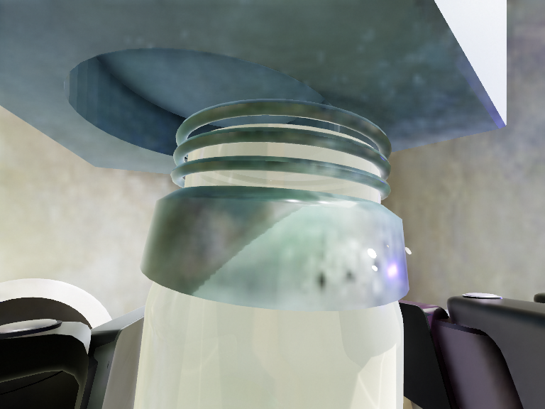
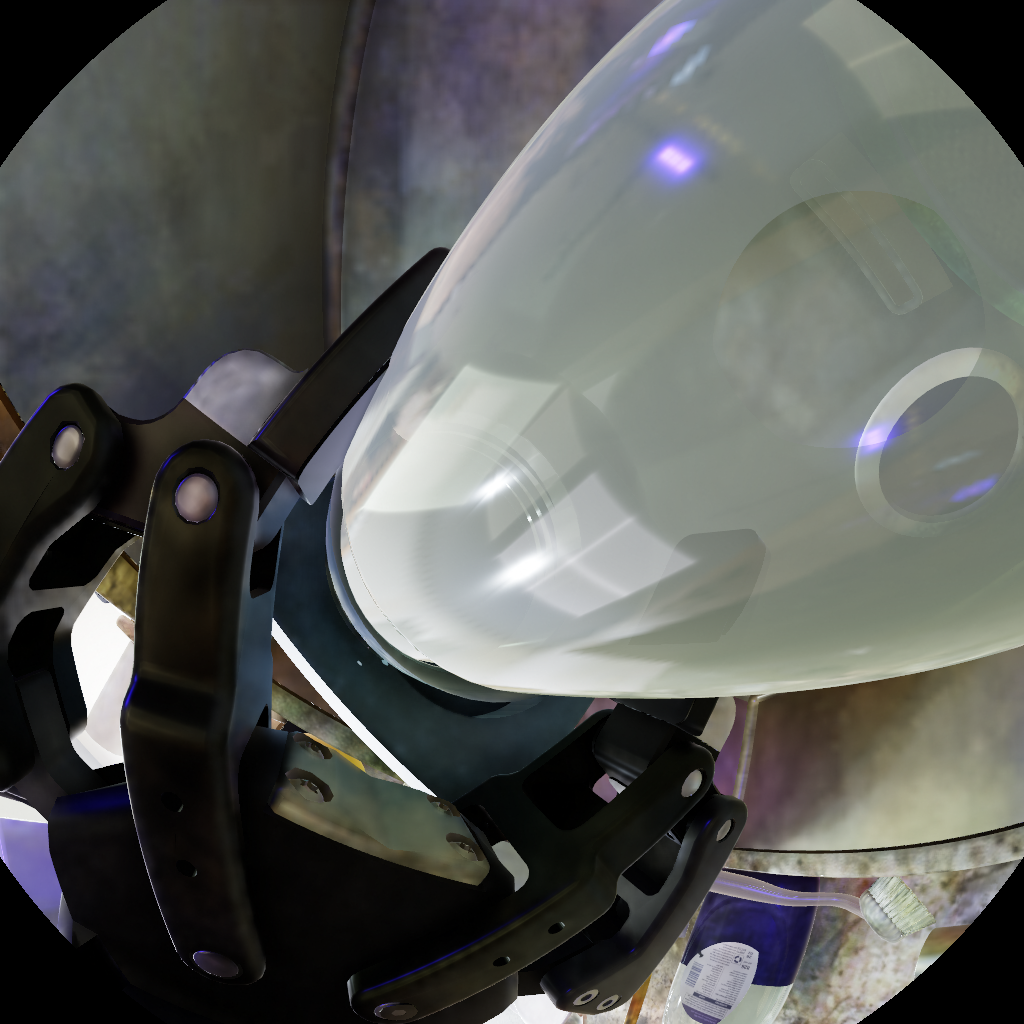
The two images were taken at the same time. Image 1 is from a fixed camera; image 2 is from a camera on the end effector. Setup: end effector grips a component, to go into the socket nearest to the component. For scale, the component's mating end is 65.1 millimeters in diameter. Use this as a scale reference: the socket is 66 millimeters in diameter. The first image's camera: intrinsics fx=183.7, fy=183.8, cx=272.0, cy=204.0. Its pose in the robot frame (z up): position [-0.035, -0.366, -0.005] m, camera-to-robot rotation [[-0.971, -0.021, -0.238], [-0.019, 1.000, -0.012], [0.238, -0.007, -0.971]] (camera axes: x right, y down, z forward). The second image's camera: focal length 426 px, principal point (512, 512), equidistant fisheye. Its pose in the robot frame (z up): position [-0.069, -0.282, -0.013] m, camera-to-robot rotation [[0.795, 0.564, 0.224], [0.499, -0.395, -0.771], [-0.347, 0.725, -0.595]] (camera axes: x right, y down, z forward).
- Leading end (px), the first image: (280, 159)
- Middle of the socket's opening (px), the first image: (225, 140)
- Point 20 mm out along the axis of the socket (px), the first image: (224, 205)
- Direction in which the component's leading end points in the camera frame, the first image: [0.08, -0.99, 0.10]
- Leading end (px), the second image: (441, 559)
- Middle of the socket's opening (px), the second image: (488, 600)
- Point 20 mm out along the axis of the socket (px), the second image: (525, 581)
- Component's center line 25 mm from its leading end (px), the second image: (487, 535)
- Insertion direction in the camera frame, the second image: [-0.50, 0.40, 0.77]
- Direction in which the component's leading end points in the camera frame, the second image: [-0.53, 0.30, 0.79]
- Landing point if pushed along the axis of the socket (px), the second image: (436, 563)
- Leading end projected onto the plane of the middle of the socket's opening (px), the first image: (280, 146)
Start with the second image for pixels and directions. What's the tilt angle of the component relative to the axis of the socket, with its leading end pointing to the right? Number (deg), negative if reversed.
-3
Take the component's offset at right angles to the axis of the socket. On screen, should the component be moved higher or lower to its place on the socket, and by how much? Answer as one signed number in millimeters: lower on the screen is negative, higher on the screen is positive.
-8 mm
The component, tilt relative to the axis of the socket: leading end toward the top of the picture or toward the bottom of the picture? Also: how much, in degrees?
5 degrees up
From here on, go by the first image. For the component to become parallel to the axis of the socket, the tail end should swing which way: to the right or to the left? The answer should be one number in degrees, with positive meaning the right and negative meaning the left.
+4
